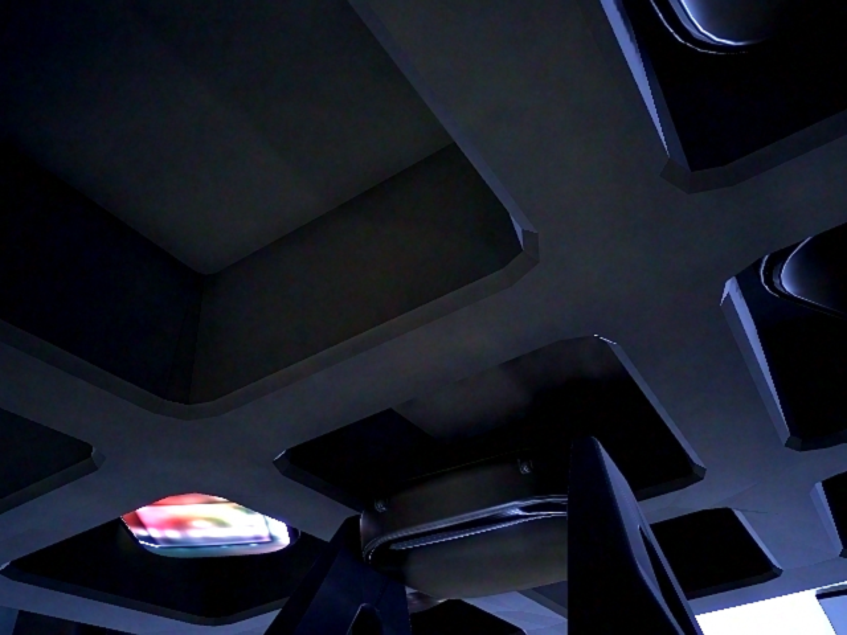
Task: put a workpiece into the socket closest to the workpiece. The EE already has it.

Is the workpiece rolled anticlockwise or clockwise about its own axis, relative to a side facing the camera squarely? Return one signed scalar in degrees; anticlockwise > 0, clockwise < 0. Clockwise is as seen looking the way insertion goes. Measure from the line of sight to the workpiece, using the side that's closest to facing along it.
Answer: +14
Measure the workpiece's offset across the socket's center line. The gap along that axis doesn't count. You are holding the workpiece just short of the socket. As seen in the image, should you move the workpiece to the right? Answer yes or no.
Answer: Yes
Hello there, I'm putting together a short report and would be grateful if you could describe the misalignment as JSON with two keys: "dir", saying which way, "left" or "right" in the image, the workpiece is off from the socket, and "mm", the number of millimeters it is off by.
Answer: {"dir": "left", "mm": 3}
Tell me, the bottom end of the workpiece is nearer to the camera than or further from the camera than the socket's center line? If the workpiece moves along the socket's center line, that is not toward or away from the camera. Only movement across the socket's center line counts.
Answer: Further
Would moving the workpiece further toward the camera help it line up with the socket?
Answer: Yes
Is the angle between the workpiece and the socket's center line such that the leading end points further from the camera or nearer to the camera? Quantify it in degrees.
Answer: Nearer, 4 degrees
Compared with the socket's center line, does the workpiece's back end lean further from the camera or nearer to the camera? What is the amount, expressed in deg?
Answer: Further, 4 degrees
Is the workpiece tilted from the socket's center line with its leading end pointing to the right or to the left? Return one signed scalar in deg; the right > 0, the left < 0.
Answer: -2
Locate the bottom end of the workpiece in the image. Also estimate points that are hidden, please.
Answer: x=493, y=497
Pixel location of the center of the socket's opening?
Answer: x=506, y=471
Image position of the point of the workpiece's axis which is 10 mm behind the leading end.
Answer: x=503, y=551
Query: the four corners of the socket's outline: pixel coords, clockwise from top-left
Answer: x=260, y=461, x=602, y=325, x=713, y=480, x=450, y=556
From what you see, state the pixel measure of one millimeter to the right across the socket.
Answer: 5.4
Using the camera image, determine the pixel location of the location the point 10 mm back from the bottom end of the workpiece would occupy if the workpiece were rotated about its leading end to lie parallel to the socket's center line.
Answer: x=501, y=550
